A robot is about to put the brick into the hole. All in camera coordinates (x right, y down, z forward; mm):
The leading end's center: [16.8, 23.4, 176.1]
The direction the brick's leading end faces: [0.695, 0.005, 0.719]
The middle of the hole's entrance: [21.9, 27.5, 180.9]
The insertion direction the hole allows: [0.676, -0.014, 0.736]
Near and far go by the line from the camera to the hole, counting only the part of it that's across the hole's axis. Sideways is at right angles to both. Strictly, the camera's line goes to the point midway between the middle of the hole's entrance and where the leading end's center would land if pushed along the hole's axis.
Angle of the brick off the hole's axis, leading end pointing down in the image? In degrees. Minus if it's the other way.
+1
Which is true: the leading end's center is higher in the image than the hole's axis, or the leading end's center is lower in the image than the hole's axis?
higher
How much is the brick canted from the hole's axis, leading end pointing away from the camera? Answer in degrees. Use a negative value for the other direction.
-1
